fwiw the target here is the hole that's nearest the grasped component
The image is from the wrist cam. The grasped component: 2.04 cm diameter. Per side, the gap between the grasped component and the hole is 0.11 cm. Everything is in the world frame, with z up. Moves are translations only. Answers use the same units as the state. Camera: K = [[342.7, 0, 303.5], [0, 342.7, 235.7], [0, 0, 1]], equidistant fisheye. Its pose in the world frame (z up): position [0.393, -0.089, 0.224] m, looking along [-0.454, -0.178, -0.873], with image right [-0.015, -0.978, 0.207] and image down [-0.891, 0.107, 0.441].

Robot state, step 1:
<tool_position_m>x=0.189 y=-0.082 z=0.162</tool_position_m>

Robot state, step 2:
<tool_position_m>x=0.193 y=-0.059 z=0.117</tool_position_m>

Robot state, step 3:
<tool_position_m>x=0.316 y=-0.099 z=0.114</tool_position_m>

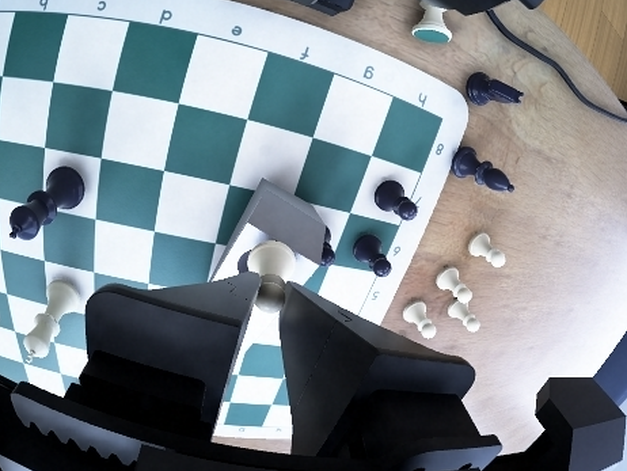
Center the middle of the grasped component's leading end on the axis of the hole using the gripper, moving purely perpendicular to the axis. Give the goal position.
x=0.308 y=-0.093 z=0.112
